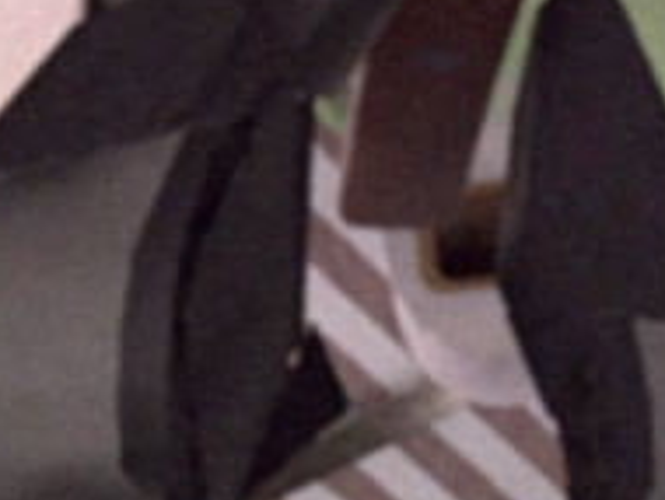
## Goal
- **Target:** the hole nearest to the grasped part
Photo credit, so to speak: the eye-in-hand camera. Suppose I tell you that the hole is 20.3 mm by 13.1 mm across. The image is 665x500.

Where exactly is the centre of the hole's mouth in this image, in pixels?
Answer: (495, 232)
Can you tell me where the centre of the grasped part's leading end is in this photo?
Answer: (396, 200)
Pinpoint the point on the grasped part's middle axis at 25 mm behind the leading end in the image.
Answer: (409, 139)
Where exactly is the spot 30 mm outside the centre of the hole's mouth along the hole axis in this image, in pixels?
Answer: (494, 163)
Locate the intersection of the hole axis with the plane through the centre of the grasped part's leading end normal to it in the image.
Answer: (494, 158)
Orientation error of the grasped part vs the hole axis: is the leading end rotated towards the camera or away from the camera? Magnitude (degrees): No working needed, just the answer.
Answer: 3° away
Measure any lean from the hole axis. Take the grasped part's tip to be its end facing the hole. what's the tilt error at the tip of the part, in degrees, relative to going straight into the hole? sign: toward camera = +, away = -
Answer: -3°
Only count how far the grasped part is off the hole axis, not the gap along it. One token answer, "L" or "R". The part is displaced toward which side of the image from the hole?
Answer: L
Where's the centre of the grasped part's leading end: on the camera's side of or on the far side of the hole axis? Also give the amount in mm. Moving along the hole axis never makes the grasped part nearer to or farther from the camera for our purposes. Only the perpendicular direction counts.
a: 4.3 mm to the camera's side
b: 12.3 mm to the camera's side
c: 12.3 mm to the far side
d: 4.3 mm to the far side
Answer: a
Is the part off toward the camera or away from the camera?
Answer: toward the camera
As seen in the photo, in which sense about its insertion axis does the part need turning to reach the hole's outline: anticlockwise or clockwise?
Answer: anticlockwise
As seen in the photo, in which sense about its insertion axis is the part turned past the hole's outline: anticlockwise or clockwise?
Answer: clockwise
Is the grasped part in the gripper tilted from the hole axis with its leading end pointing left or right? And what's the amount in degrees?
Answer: 7° left
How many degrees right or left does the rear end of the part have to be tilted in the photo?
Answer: 7° left.
